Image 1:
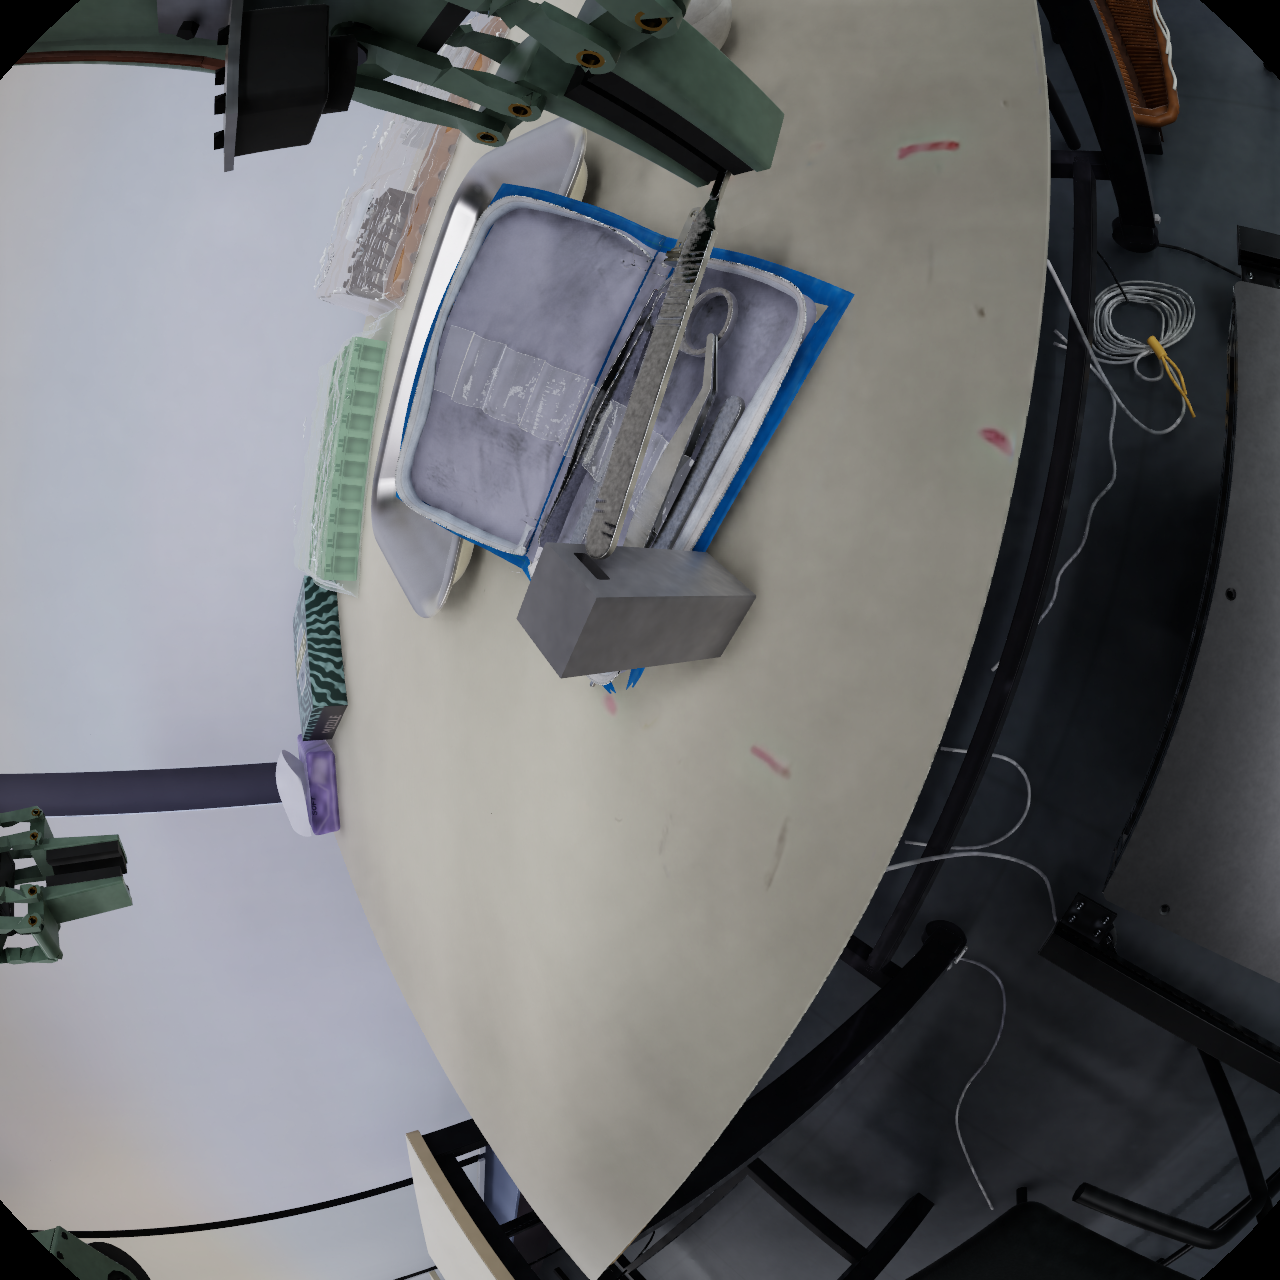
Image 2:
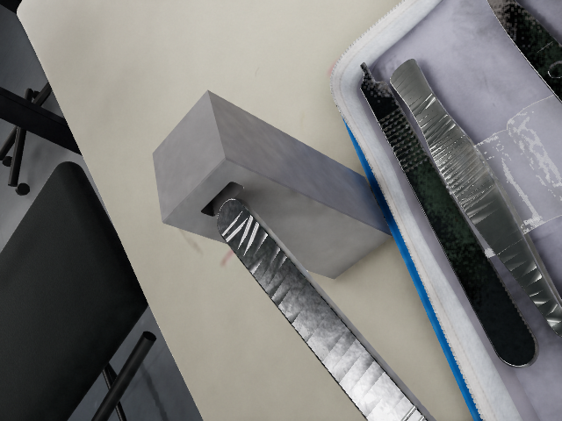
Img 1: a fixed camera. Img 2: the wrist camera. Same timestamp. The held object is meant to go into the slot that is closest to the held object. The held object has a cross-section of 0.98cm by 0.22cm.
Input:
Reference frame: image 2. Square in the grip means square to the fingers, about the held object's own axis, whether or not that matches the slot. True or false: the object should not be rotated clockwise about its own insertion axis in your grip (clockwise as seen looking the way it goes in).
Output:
False

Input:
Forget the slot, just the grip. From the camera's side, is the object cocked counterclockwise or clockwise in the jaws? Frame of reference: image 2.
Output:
counterclockwise

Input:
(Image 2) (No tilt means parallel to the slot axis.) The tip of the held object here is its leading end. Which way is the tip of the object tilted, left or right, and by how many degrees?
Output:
Left, 19 degrees

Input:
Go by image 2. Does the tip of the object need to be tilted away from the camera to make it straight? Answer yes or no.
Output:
no
